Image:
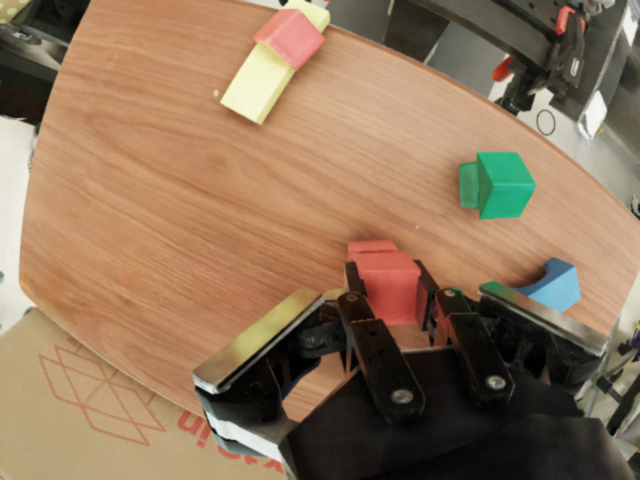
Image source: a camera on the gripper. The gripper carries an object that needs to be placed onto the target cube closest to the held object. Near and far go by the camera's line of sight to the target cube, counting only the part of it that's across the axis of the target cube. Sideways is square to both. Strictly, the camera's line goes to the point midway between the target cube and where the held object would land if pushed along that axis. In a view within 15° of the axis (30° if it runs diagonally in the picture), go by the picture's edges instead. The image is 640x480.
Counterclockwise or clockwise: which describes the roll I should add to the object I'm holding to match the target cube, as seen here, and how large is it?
Counterclockwise, 3.4°.

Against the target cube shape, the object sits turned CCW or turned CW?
CW

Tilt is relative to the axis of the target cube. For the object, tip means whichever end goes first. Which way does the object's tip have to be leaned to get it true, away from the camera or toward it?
Away

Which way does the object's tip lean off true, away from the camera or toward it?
Toward

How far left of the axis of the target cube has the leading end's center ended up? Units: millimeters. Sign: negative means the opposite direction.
-2.0

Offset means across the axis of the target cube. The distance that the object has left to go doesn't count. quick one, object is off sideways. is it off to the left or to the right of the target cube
to the right

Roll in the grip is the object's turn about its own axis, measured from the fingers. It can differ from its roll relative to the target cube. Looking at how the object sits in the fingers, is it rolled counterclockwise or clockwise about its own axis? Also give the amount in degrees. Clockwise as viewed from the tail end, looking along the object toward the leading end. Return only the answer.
clockwise, 0.1°

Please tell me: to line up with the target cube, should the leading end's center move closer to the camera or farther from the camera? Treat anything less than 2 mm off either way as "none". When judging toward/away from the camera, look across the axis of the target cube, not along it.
none

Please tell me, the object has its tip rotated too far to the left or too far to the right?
Too far to the left.

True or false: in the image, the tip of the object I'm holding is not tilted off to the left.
False
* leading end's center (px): (379, 277)
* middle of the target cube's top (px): (374, 275)
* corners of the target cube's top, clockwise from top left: (348, 251), (398, 248), (399, 297), (351, 300)
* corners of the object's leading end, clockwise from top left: (353, 253), (405, 251), (402, 299), (353, 301)
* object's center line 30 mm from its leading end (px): (389, 297)
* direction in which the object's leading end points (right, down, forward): [0.01, -0.22, 0.98]
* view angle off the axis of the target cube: 17.5°
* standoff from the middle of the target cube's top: 6.9 mm
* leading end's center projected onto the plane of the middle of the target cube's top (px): (377, 273)
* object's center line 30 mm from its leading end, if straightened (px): (386, 295)
